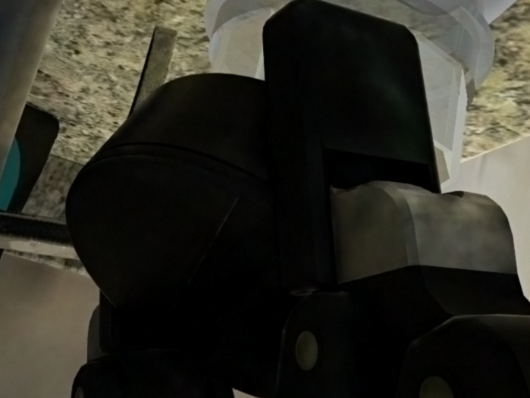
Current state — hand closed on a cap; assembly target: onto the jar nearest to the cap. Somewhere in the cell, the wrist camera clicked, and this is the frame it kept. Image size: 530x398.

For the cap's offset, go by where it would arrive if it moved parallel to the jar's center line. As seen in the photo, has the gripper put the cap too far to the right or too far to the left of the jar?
It has put it too far to the left.
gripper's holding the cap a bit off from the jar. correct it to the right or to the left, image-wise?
to the right
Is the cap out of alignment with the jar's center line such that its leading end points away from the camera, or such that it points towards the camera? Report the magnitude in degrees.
Away, 20°
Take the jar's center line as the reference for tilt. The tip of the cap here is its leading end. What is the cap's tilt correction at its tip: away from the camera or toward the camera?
The tip needs 20° toward the camera.
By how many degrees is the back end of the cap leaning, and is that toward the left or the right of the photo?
16°, toward the left.
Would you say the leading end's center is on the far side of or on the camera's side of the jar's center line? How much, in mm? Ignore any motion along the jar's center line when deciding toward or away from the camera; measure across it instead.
Camera's side, 6.5 mm
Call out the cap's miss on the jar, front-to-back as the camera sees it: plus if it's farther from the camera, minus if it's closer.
-6.5 mm
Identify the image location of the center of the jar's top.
(323, 155)
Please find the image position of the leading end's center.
(272, 202)
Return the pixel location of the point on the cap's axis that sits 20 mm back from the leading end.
(212, 296)
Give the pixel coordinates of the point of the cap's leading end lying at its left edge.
(134, 138)
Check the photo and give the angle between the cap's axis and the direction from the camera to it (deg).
55°
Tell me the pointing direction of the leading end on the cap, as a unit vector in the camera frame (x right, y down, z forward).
[0.46, -0.62, 0.64]
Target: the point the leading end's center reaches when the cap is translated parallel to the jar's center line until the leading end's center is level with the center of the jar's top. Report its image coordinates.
(287, 133)
